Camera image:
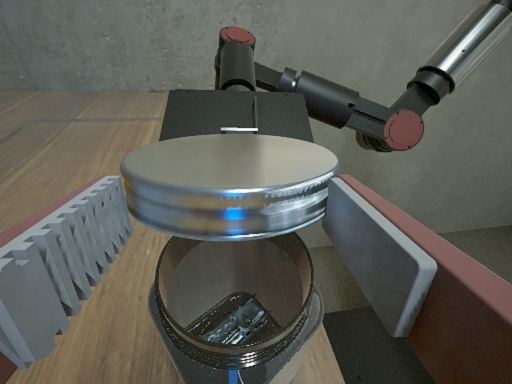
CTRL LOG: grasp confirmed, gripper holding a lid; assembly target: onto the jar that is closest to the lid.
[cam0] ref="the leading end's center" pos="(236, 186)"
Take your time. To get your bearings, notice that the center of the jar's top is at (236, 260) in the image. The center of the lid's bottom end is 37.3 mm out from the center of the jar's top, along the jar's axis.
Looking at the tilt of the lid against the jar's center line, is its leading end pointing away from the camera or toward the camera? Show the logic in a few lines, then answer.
If it were straight, the lid would be seen about 53° from end-on
It's seen about 68° from end-on
Its upper end leans 68 - 53 = 15° away from the camera, so its leading end points toward the camera
So: Toward
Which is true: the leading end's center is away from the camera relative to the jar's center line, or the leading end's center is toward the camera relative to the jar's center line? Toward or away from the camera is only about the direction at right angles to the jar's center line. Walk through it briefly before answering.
Leading end at (236, 186), jar at (236, 260)
Gap along the axis ≈ 37.3 mm
Pushed straight on, it lands at (235, 242)
Its miss has a component of 17.7 px away from the camera
Scale that way ≈ 1.6 px/mm
Offset = 17.7 / 1.6 = 11.1 mm
So: Away
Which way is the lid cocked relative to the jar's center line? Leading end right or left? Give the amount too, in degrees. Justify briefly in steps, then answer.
Leading end at (236, 186)
10 mm back along its center line: (235, 164)
If it were straight, that would be at (236, 167)
The difference has a component of 0.7 px left
At about 2.45 px/mm, that's 0.7 / 2.45 = 0.3 mm
Its upper end leans asin(0.3 / 10) = 2° that way, so its leading end points right
So: Right, 2°
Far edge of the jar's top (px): (237, 207)
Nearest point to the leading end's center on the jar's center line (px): (237, 203)
